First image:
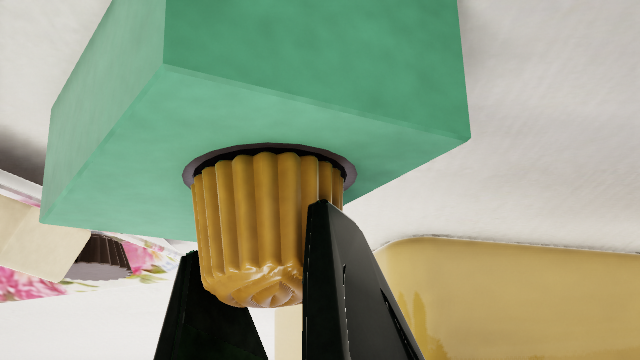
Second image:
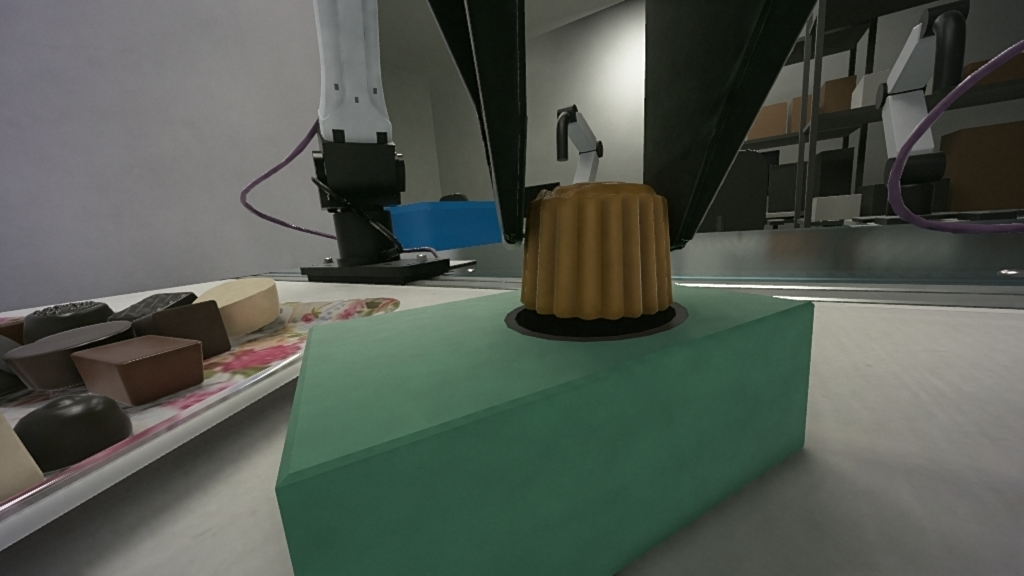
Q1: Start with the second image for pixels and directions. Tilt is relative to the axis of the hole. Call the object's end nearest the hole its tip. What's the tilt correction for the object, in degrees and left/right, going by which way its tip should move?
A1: 3° right
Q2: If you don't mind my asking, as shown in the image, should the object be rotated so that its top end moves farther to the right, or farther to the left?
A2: Its top end should move 3° farther to the left.
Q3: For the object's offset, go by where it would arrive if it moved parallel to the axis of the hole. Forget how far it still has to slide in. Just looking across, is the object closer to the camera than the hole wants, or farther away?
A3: farther away
